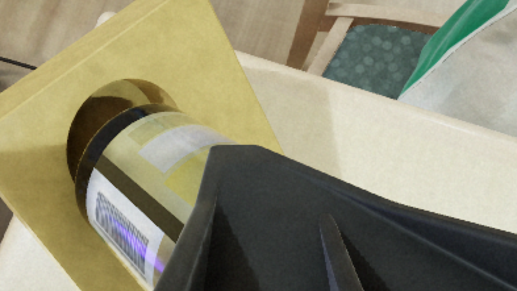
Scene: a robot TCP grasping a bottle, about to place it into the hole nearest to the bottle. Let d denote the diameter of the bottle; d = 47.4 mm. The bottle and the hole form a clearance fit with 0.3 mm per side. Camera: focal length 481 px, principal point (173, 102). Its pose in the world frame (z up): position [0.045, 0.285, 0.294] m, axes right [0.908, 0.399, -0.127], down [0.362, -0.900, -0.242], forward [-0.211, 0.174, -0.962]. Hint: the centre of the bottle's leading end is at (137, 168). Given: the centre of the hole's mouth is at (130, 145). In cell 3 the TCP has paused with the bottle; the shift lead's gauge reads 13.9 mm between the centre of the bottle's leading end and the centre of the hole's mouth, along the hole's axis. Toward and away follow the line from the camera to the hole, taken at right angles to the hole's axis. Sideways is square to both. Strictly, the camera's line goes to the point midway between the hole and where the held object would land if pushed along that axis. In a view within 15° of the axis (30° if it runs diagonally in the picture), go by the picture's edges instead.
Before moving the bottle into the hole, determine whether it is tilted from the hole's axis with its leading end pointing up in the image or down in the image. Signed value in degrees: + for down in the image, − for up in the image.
-11
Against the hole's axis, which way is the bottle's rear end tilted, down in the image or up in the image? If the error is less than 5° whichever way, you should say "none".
Down
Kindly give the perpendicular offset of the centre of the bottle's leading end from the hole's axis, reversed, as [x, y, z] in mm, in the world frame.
[1.2, 6.7, -1.2]
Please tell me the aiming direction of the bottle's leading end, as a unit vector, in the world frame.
[-0.79, 0.18, -0.59]
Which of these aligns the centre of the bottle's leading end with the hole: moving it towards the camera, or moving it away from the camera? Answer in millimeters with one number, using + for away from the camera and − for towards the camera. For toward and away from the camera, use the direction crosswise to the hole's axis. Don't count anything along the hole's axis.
2.3
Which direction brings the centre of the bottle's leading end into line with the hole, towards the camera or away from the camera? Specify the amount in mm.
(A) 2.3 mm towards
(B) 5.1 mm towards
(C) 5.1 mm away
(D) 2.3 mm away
D
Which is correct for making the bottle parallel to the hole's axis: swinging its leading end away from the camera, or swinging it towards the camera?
Away
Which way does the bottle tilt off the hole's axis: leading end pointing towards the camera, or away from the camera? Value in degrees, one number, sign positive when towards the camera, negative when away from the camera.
8
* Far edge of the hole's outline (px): (181, 164)
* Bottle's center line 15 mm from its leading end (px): (162, 188)
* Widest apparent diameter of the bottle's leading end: 140 px
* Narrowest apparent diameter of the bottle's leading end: 104 px
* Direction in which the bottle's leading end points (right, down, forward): [-0.57, -0.31, 0.76]
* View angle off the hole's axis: 29°
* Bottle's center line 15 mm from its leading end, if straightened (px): (161, 177)
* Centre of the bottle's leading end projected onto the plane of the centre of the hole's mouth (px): (118, 160)
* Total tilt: 14°
